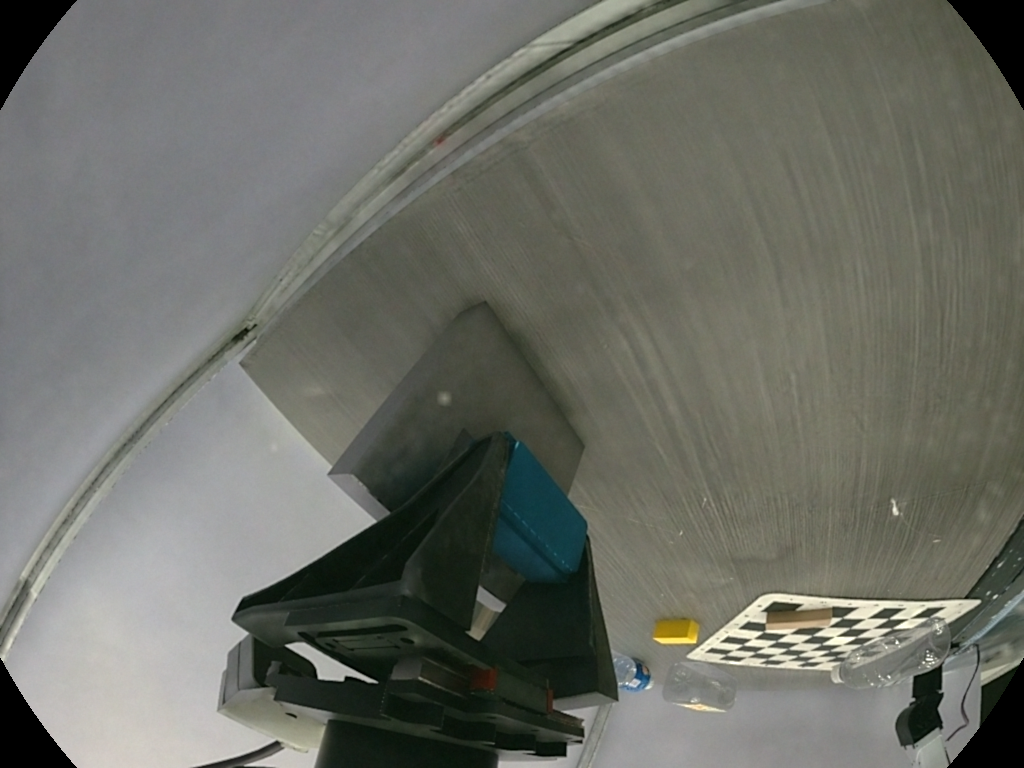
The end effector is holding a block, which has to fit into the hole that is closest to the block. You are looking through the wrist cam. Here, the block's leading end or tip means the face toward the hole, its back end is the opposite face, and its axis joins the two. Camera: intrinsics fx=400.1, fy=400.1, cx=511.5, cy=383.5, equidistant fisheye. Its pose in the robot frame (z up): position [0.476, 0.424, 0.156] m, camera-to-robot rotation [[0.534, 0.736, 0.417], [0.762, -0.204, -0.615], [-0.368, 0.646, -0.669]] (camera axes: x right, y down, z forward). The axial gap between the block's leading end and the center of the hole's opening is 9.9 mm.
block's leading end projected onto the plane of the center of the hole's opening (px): (486, 516)
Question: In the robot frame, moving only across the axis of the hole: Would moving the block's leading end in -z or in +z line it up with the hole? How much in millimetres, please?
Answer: 5.6 mm -z
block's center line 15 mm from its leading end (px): (531, 514)
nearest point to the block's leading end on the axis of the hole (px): (507, 506)
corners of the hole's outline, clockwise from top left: (463, 426), (541, 516), (516, 576), (423, 492)
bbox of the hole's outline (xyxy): [423, 426, 541, 576]
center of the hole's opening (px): (491, 506)
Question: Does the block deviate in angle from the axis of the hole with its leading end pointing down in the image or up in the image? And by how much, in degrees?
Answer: 5° down
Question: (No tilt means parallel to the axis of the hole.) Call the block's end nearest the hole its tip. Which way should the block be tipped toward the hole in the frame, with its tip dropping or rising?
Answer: rising
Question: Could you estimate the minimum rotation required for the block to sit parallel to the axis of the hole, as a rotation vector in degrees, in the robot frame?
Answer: [5, 0, -1]
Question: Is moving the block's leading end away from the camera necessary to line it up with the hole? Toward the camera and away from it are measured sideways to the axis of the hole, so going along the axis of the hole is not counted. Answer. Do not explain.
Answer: yes
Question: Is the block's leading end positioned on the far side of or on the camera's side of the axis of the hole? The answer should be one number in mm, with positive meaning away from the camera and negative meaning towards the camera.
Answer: -3.3
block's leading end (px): (502, 517)
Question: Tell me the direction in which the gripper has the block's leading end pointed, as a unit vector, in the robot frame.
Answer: [0.02, -1.00, 0.09]
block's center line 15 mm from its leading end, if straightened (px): (531, 517)
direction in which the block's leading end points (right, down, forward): [-0.78, 0.28, 0.56]
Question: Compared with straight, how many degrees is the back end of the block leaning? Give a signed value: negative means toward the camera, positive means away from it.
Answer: +2°
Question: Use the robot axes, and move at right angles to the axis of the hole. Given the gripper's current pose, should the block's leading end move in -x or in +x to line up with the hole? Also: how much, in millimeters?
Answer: 0.1 mm +x
